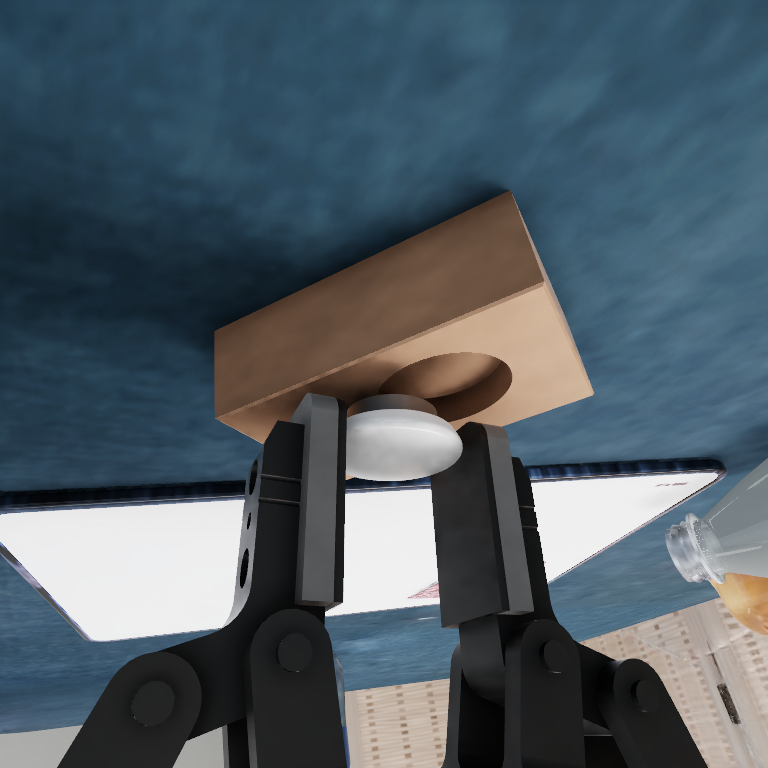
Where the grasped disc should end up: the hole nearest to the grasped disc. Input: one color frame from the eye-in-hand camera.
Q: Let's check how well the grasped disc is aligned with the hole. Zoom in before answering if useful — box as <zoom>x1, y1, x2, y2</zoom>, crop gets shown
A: <zoom>150, 200, 620, 670</zoom>
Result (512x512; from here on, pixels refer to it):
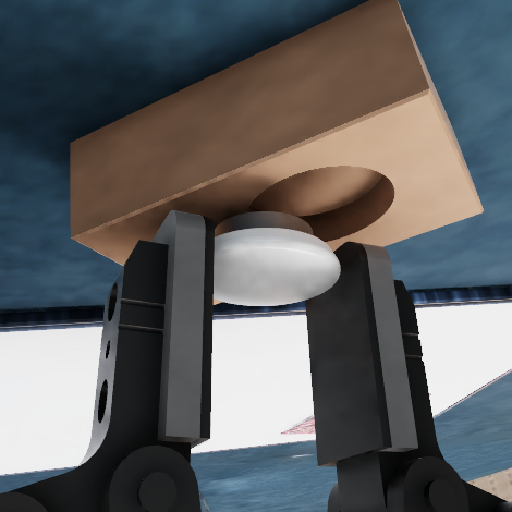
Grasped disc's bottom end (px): (262, 235)
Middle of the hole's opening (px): (320, 209)
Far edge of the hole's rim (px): (324, 242)
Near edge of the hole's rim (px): (315, 168)
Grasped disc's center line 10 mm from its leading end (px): (264, 283)
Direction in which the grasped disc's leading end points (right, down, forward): [-0.02, -0.87, 0.50]
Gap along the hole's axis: 4 mm
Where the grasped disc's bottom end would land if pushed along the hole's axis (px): (259, 217)
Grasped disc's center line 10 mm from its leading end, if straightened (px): (271, 282)
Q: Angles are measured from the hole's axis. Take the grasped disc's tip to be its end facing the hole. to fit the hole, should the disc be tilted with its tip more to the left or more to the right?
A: left
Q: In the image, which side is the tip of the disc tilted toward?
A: Right
